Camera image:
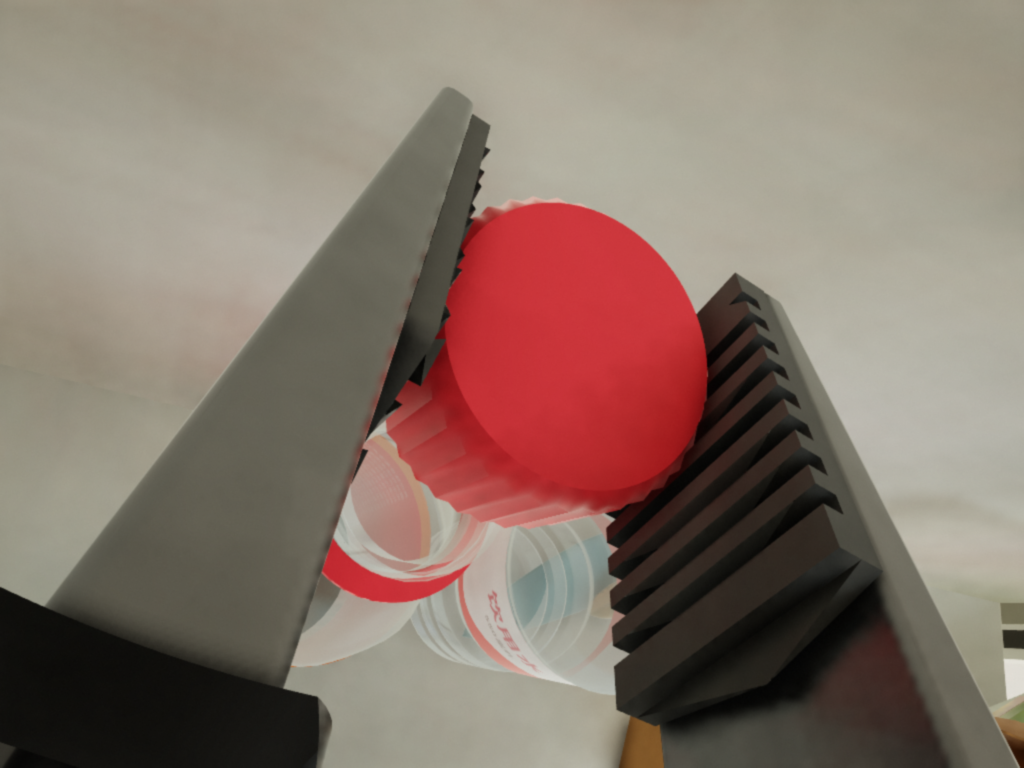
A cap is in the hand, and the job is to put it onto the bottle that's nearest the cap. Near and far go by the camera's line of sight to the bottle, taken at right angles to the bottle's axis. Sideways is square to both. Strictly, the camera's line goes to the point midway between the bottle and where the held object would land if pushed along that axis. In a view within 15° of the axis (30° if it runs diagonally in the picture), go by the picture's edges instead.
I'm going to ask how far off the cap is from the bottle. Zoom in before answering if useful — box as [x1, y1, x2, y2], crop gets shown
[250, 220, 750, 720]
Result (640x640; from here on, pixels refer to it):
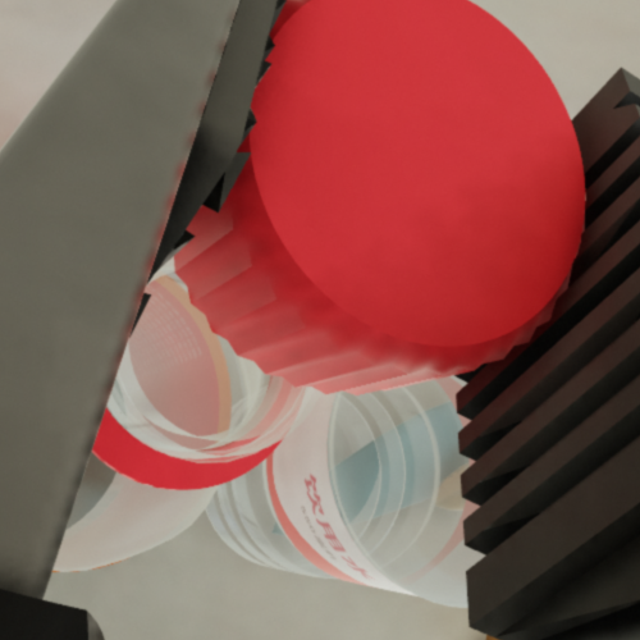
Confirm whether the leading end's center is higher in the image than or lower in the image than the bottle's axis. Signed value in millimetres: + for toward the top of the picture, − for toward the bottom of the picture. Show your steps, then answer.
Leading end at (331, 215), bottle at (228, 338)
Gap along the axis ≈ 30.3 mm
Pushed straight on, it lands at (215, 283)
Its miss has a component of 54.5 px toward the top of the picture
Scale that way ≈ 9.03 px/mm
Offset = 54.5 / 9.03 = 6.0 mm
Answer: 6.0
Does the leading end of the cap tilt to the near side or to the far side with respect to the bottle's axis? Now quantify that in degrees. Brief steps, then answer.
If it were straight, the cap would be seen about 30° from end-on
It's seen about 30° from end-on
Its rear end leans 30 - 30 = 0°
Answer: 0°
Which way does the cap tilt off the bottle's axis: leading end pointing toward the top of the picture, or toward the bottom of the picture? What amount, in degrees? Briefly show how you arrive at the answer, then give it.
Leading end at (331, 215)
10 mm back along its center line: (387, 180)
If it were straight, that would be at (387, 181)
The difference has a component of 1.4 px toward the top of the picture
At about 13.23 px/mm, that's 1.4 / 13.23 = 0.1 mm
Its rear end leans asin(0.1 / 10) = 1° that way, so its leading end points toward the bottom of the picture
Answer: down, 1°
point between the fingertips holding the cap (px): (398, 89)
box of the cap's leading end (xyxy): [155, 48, 482, 397]
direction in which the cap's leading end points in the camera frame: [-0.43, 0.27, 0.86]
